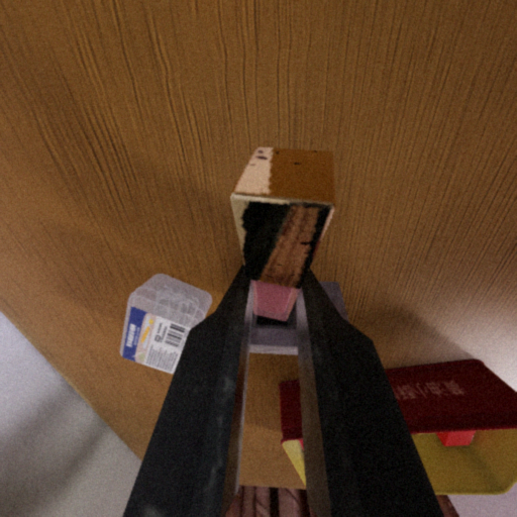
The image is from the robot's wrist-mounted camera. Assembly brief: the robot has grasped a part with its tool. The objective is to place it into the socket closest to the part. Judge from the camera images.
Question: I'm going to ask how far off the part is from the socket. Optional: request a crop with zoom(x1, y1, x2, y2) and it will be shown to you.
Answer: zoom(200, 200, 340, 340)
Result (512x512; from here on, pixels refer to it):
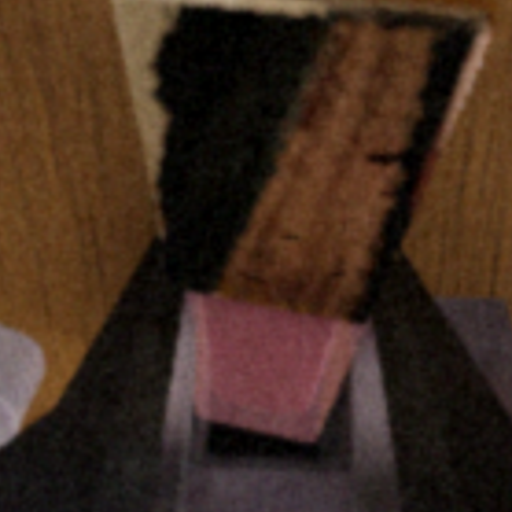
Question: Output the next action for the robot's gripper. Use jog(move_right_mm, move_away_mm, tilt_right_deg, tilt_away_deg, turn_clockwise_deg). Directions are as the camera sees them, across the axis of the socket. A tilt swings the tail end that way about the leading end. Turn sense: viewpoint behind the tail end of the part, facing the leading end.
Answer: jog(0.4, 0.0, 0, 1, -10)
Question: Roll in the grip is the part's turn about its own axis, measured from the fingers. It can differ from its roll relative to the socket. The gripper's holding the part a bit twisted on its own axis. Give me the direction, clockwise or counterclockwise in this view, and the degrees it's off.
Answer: Clockwise, 9.7°
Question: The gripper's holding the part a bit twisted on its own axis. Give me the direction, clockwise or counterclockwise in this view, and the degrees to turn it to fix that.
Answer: Counterclockwise, 9.7°
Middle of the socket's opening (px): (267, 383)
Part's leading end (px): (266, 369)
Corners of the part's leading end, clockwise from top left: (223, 304), (331, 325), (315, 445), (195, 418)
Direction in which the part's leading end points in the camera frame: [0.03, 0.57, 0.82]
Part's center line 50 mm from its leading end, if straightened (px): (281, 188)
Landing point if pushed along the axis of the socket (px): (264, 383)
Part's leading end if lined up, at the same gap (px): (268, 370)
